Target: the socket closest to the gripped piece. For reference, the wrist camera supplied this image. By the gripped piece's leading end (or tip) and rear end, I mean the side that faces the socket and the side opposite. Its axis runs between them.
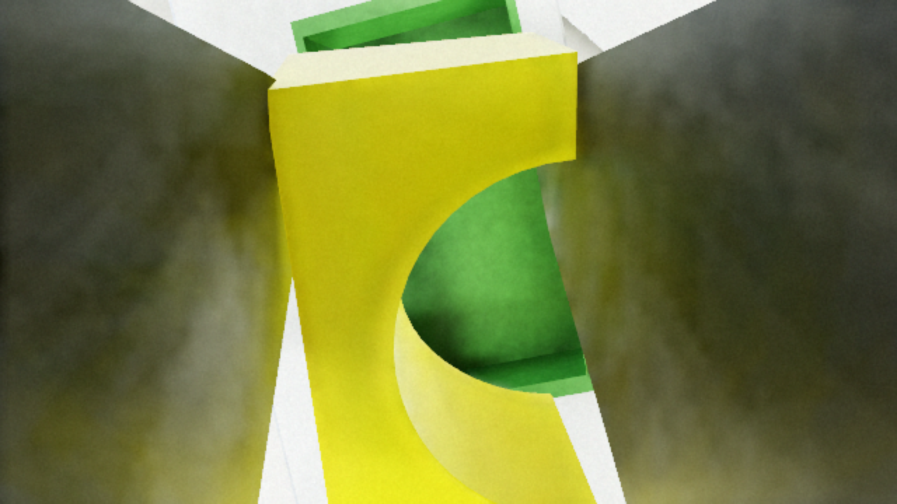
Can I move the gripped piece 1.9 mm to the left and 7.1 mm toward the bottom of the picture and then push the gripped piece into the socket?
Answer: No. That move goes the wrong way. Swing the gripped piece's rear end 12 degrees to the left and 9 degrees toward the top of the picture, pivoting on its leading end. Turn it 8 degrees anticlockwise, as seen from its rear end. Shift the gripped piece 1.9 mm to the left and 7.1 mm toward the top of the picture. Then push it straight in.
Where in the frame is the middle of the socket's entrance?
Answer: (445, 205)
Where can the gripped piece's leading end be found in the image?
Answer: (433, 270)
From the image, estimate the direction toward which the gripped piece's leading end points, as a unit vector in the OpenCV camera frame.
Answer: [-0.06, -0.28, 0.96]
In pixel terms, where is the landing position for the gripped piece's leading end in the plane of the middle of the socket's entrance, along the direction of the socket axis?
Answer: (457, 248)
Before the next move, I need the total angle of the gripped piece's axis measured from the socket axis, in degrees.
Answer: 15 degrees
